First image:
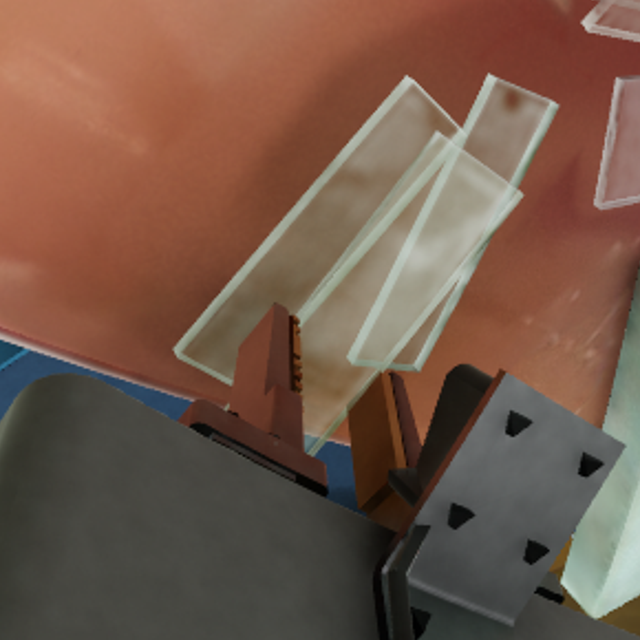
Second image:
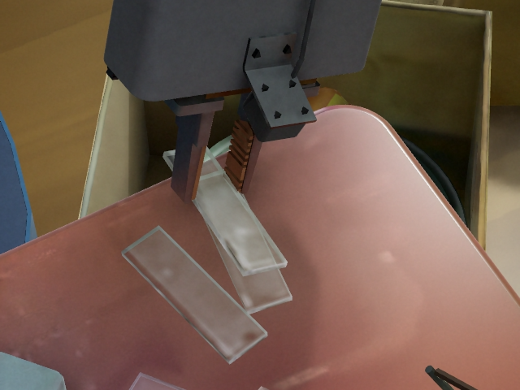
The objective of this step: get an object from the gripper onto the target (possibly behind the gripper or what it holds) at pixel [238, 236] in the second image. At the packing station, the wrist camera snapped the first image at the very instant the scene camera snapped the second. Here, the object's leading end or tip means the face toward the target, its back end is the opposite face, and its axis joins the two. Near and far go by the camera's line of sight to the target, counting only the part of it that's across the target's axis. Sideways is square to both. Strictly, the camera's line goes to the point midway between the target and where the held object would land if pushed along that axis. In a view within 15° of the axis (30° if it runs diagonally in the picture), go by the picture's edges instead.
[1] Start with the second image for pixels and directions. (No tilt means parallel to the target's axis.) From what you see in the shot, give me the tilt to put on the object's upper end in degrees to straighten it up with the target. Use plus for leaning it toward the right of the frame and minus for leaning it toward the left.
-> -17°
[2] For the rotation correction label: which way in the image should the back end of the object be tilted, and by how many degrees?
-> Left, 17°
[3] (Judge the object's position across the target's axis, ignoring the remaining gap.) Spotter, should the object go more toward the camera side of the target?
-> Yes
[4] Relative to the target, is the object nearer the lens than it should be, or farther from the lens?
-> Farther
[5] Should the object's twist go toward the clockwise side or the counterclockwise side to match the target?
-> clockwise
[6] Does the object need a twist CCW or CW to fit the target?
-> It needs a 7° twist CW.
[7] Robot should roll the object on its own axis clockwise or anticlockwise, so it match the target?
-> clockwise
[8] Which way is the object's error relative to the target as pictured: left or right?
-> Left
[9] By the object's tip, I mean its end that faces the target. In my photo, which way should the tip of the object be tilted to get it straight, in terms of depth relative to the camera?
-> Away from the camera
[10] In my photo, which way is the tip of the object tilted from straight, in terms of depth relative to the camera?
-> Toward the camera
